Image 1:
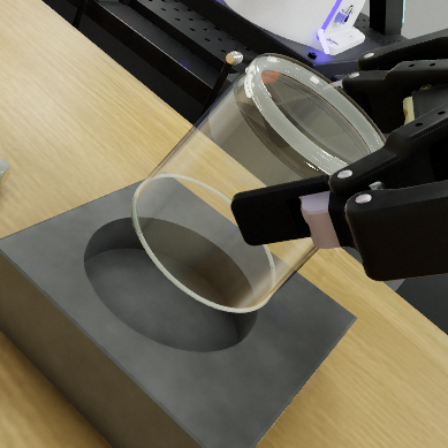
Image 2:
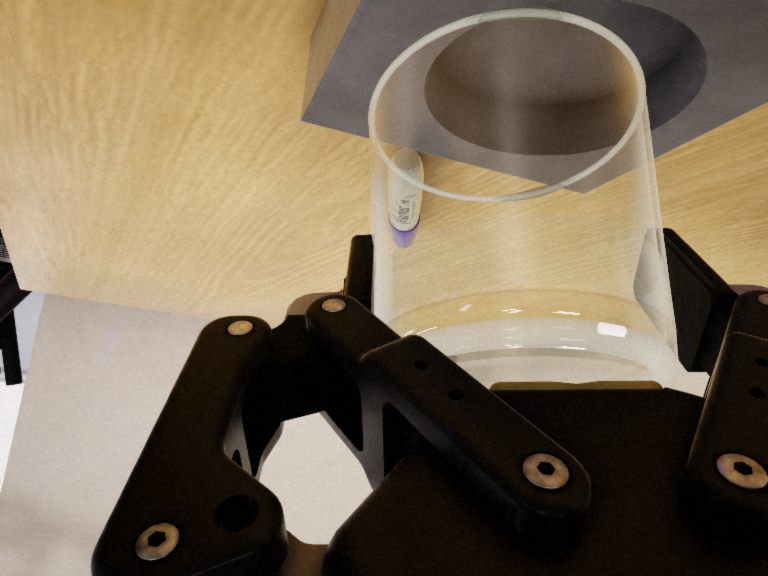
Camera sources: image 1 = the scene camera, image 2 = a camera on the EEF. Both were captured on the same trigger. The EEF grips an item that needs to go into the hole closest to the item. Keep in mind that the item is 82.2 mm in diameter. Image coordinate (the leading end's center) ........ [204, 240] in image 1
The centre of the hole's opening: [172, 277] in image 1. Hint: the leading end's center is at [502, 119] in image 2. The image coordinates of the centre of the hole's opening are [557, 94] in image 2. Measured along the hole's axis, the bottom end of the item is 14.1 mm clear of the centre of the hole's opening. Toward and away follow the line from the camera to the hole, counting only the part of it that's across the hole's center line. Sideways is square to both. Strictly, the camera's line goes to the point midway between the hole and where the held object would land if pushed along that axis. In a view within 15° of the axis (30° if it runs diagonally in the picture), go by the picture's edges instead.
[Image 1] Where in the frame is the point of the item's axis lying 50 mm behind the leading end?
[268, 172]
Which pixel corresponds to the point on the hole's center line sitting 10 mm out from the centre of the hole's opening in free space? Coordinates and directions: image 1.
[180, 262]
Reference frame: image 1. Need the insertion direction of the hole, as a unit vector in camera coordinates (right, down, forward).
[-0.34, 0.78, 0.53]
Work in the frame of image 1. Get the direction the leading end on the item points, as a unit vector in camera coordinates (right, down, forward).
[-0.50, 0.65, 0.57]
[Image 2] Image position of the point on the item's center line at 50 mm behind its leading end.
[511, 262]
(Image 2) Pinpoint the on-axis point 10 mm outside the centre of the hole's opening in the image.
[557, 122]
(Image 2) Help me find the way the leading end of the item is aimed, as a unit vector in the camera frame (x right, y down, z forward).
[0.04, -0.90, 0.43]
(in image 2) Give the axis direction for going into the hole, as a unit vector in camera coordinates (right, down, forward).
[0.08, -0.97, 0.23]
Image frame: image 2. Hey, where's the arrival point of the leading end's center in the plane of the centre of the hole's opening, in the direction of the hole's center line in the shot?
[503, 79]
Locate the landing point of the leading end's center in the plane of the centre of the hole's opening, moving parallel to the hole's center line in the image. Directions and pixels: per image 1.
[193, 261]
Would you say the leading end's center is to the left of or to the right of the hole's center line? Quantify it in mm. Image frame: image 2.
Left, 16.9 mm
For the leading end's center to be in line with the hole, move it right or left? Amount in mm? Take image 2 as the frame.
Right, 16.9 mm
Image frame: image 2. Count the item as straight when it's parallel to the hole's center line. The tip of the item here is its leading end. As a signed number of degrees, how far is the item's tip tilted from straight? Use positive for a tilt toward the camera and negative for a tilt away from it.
-11°
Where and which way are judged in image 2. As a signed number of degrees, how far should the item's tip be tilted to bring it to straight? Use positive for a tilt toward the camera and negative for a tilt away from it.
+11°
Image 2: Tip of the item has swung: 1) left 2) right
1
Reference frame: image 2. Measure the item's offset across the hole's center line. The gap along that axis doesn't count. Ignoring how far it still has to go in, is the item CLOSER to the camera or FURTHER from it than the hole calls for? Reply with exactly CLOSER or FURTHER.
CLOSER
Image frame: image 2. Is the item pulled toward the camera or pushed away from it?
pulled
